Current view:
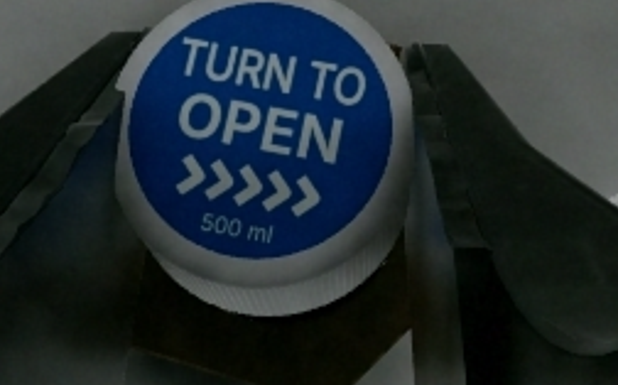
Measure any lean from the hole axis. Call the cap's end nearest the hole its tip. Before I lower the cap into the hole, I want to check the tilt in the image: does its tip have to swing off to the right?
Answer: No
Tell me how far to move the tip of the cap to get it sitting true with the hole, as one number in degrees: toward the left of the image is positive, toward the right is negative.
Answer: 1.6°
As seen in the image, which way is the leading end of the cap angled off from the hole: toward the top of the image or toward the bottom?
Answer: bottom
